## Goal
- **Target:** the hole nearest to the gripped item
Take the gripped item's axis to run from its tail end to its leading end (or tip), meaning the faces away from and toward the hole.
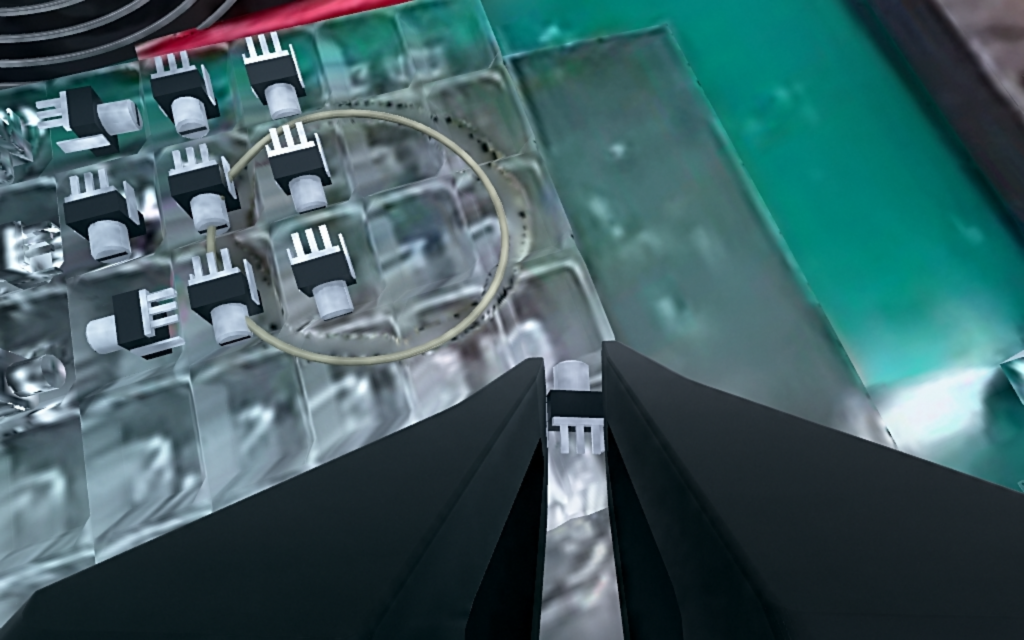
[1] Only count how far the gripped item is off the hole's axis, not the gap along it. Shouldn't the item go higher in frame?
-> No
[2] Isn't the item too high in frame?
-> Yes
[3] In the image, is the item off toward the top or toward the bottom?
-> Top
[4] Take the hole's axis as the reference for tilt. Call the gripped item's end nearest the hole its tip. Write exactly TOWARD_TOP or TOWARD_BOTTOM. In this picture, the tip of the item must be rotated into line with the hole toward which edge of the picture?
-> TOWARD_TOP
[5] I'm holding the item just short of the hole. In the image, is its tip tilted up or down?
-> Down
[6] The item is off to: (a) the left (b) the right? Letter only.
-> a
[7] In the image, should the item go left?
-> No
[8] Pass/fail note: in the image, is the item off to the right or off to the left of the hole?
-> Off to the left
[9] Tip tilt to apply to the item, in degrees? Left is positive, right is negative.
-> -5°
